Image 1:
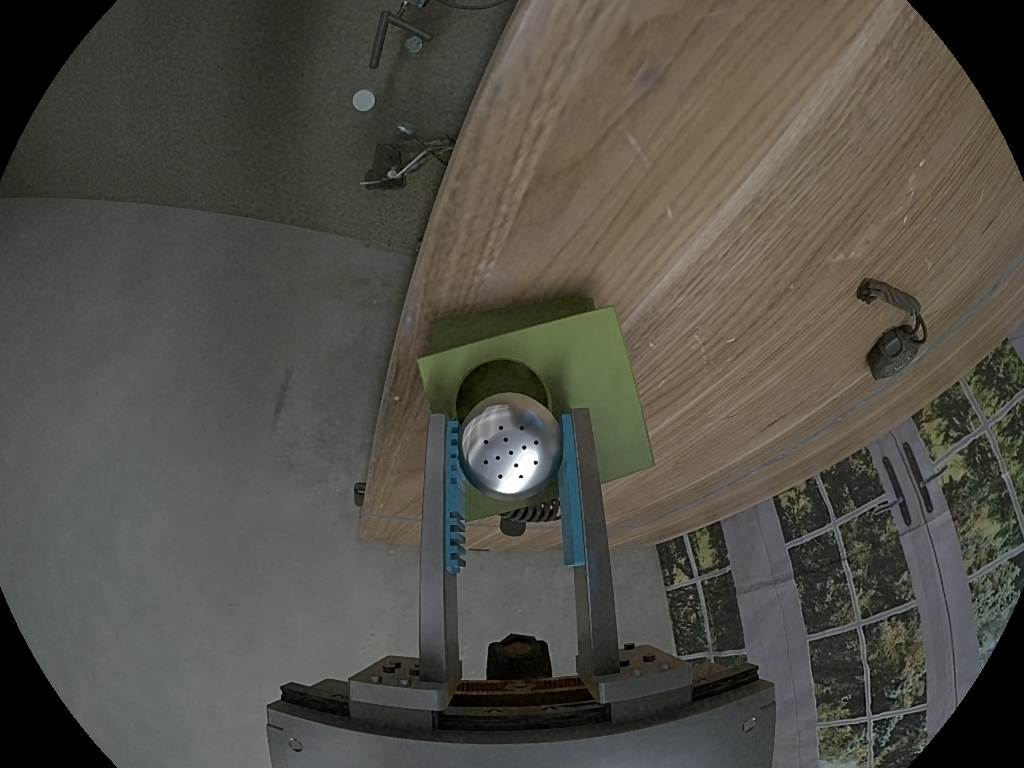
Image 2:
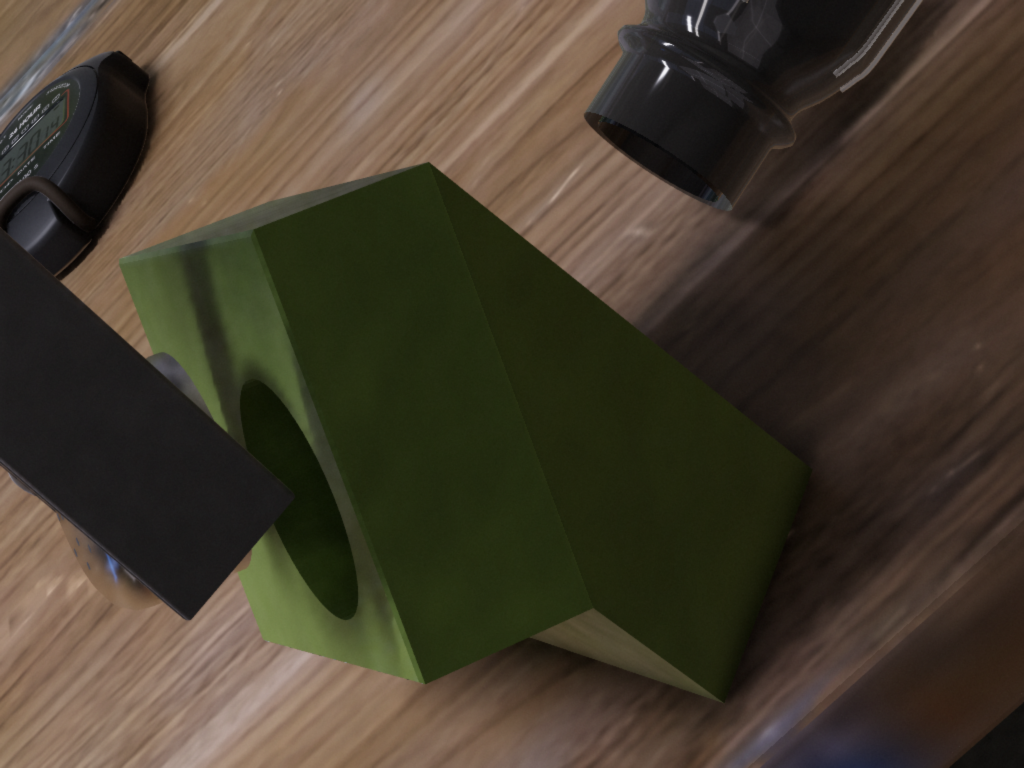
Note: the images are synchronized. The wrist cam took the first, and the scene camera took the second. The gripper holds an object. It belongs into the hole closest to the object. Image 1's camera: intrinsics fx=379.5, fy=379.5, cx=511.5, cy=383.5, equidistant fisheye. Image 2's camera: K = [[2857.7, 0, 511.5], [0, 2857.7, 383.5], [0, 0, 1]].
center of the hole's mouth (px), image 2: x=297, y=499

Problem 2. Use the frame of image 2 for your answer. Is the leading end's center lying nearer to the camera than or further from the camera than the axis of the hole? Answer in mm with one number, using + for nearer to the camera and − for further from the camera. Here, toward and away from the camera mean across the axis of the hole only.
2

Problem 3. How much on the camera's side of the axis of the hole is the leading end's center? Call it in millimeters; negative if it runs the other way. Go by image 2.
2
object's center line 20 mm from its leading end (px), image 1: x=510, y=451
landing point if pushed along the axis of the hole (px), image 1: x=508, y=435
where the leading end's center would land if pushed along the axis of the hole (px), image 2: x=272, y=431
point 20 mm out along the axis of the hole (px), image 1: x=502, y=412
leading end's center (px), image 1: x=509, y=440
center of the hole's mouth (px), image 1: x=502, y=408
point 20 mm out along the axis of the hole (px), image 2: x=173, y=552

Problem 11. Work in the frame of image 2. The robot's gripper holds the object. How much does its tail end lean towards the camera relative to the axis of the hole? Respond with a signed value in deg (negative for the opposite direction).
-0.1
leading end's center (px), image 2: x=201, y=461
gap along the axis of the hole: 11 mm

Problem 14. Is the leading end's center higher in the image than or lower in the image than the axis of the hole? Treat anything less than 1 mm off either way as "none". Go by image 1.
lower
